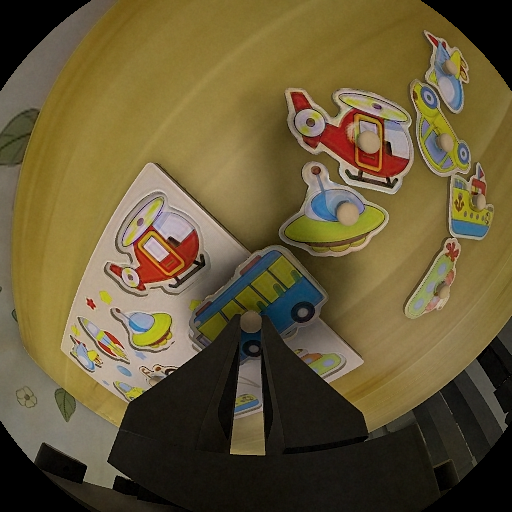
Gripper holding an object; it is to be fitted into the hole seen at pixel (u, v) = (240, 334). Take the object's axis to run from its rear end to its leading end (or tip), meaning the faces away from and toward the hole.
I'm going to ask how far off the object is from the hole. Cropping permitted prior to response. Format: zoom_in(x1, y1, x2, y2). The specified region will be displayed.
zoom_in(110, 110, 420, 420)
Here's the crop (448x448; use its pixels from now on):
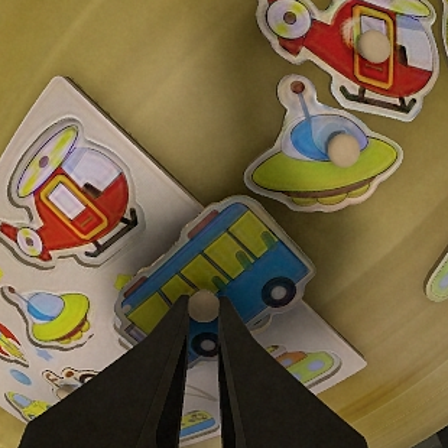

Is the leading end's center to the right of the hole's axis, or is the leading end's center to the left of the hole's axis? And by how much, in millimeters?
6.2 mm right

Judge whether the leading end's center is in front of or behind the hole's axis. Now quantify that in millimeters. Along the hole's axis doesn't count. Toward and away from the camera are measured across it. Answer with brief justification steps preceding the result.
Leading end at [206, 296], hole at [188, 324]
Gap along the axis ≈ 10.2 mm
Pushed straight in, it lands at [207, 281]
Its miss has a component of 44.4 px toward the viewer
Scale that way ≈ 1.71 px/mm
Offset = 44.4 / 1.71 = 26.0 mm
Final answer: 26.0 mm in front

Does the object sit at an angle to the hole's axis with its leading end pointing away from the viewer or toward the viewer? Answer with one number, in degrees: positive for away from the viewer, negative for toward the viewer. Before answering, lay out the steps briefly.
Leading end at [206, 296]
10 mm back along its center line: [205, 310]
If it were straight, that would be at [204, 313]
The difference has a component of 3.1 px toward the viewer
At about 2.04 px/mm, that's 3.1 / 2.04 = 1.5 mm
Its rear end leans asin(1.5 / 10) = 9° that way, so its leading end points away from the viewer
Final answer: 9

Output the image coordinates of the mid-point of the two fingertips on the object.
[204, 307]

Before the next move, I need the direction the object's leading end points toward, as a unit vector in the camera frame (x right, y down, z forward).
[0.02, -0.23, 0.97]

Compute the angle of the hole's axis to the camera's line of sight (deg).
44

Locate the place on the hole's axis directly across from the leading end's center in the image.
[185, 340]
